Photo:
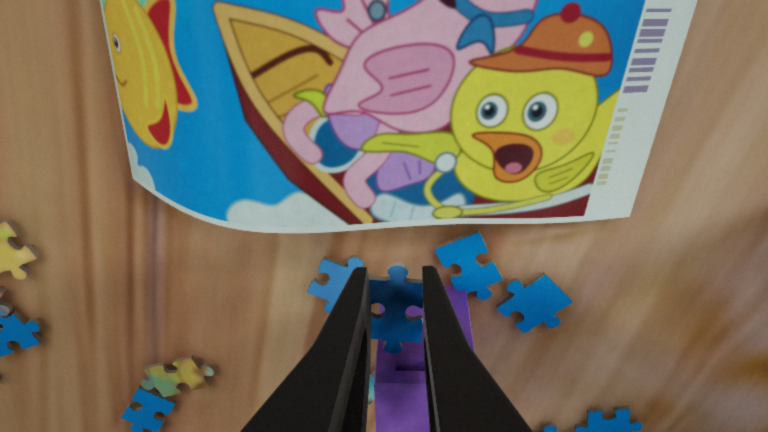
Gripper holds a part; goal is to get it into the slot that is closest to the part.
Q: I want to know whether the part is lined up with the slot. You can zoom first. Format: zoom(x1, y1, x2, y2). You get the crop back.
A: zoom(270, 182, 520, 432)
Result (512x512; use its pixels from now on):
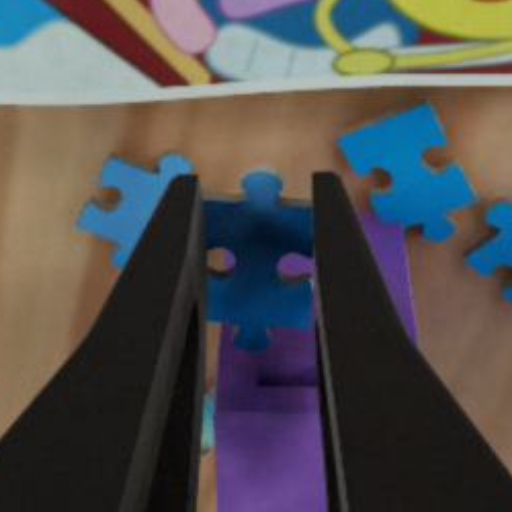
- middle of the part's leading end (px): (250, 347)
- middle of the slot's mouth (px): (320, 376)
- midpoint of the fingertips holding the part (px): (257, 203)
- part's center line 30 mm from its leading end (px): (263, 167)
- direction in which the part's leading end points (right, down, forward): [-0.04, 0.86, 0.51]
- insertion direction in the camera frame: [0.02, 0.87, 0.50]
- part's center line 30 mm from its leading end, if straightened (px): (247, 165)
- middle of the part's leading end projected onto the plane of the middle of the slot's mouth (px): (251, 358)
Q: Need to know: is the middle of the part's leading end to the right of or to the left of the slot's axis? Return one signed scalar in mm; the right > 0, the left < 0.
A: -9.4
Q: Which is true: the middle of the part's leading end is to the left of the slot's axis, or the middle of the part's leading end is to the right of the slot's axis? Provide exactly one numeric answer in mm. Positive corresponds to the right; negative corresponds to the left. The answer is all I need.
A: -9.4
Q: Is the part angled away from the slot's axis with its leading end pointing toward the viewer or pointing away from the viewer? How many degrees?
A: away, 1°
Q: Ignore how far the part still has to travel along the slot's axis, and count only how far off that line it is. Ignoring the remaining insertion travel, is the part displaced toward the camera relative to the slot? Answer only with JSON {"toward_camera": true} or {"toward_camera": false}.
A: {"toward_camera": false}
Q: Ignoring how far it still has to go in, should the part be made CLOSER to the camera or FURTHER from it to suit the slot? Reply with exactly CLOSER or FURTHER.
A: CLOSER
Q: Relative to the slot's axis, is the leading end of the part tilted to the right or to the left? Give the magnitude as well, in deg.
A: left, 4°
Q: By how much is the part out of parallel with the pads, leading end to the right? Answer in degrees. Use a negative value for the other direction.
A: -6
